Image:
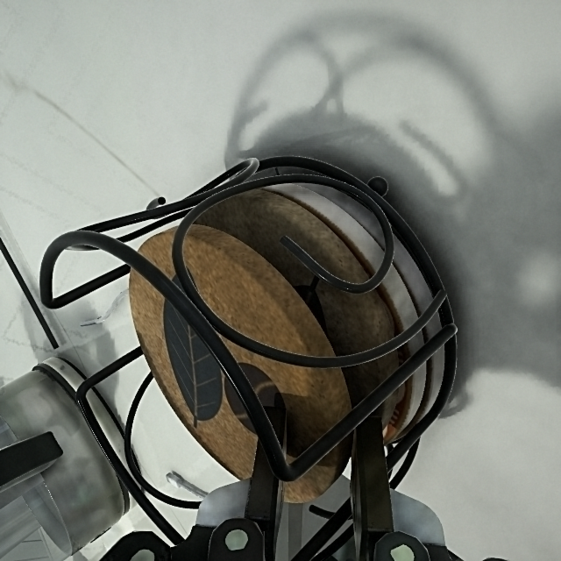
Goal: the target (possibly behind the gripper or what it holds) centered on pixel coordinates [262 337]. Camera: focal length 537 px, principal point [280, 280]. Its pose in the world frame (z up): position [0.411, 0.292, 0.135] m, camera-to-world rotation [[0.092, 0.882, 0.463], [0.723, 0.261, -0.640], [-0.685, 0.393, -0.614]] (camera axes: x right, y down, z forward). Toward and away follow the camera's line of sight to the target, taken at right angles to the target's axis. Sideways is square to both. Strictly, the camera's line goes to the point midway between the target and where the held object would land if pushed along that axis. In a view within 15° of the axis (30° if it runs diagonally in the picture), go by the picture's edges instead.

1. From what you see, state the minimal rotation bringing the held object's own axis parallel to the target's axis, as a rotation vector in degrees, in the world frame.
[1, -1, 0]
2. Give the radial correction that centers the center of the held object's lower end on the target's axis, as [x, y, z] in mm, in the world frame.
[-5.4, 2.9, 0.0]
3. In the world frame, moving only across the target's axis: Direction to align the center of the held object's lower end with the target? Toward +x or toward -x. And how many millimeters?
-x, 5 mm
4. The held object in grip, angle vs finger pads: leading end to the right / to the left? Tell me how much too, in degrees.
right, 38°
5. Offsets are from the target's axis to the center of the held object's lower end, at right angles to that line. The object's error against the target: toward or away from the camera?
Away
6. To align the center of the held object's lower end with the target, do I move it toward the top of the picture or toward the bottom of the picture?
up
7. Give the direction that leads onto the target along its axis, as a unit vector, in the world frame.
[0.00, 0.00, -1.00]
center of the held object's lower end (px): [235, 362]
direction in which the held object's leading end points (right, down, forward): [0.68, -0.40, 0.62]
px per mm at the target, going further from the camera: 1.6
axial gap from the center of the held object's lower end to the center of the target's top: 11 mm
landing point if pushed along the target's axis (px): [258, 347]
